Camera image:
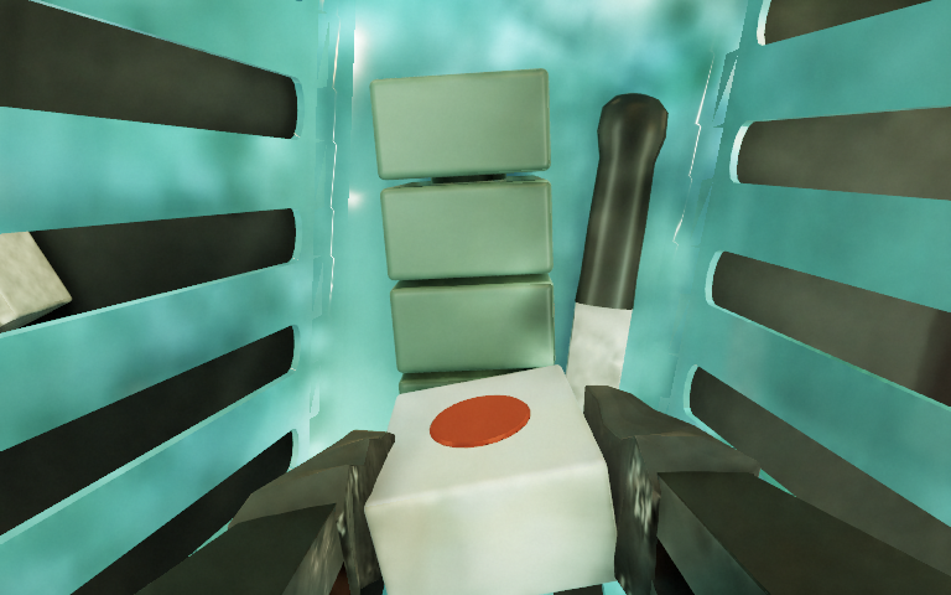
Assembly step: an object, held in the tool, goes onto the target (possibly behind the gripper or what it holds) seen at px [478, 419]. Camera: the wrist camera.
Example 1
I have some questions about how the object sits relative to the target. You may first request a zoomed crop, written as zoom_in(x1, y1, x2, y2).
zoom_in(350, 310, 630, 590)
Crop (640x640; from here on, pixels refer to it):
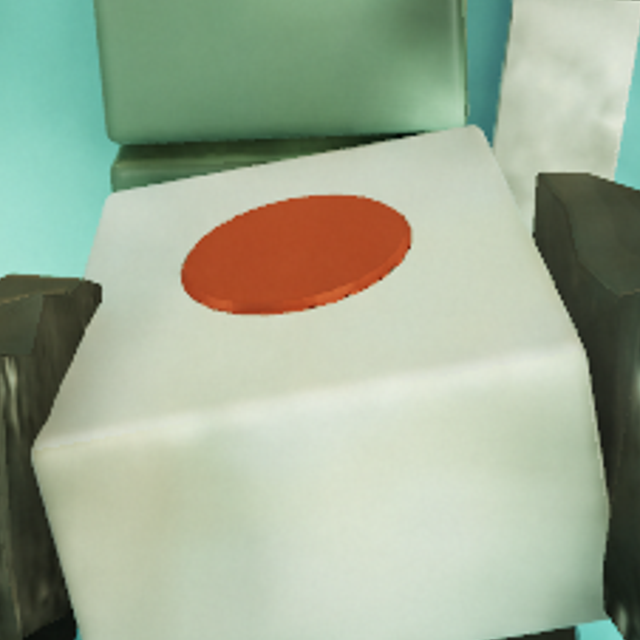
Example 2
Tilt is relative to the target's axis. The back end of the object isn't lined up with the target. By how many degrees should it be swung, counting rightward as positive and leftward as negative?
-3°
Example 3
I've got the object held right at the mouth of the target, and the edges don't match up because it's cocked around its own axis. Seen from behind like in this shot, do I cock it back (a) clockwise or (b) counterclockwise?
a
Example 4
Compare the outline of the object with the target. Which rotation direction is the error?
Counterclockwise
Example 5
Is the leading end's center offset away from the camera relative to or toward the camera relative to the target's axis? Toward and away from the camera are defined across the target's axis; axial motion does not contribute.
Toward
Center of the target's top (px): (292, 250)
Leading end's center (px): (311, 254)
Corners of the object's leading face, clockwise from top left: (103, 190), (480, 119), (513, 316), (151, 383)
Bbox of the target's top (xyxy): [105, 149, 476, 345]
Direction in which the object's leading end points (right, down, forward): [-0.02, -0.24, 0.97]
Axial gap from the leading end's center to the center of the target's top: 7 mm
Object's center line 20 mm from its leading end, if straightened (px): (307, 373)
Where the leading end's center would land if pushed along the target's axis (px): (312, 223)
